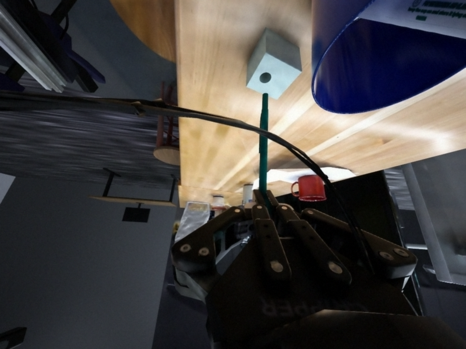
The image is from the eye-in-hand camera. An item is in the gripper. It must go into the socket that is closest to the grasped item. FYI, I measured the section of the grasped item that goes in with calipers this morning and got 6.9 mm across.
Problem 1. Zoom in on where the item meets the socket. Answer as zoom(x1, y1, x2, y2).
zoom(210, 40, 310, 140)
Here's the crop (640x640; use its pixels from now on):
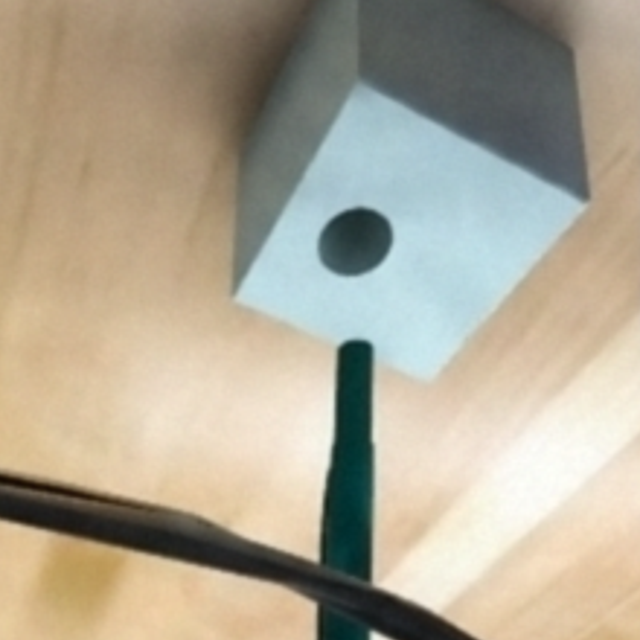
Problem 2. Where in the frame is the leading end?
(355, 346)
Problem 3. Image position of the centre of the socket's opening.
(355, 243)
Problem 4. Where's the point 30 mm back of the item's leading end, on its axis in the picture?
(349, 533)
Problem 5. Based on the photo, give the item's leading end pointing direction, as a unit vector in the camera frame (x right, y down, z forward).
[0.02, -1.00, -0.03]
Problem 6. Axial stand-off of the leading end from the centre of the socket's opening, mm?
20.5 mm
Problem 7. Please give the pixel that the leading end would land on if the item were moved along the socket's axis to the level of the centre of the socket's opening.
(354, 252)
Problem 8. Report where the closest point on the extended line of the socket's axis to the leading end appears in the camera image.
(355, 337)
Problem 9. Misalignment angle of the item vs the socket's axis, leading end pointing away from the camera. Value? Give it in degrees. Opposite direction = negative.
-20
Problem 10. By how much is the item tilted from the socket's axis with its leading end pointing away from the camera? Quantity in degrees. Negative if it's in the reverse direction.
-20
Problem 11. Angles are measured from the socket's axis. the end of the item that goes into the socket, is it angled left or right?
right
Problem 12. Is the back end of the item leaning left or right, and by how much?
Left, 2°
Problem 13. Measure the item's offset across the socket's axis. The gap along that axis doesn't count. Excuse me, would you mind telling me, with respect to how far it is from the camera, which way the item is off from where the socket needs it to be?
Too far from the camera
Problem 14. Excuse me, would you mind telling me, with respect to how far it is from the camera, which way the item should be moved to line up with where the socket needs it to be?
Nearer the camera
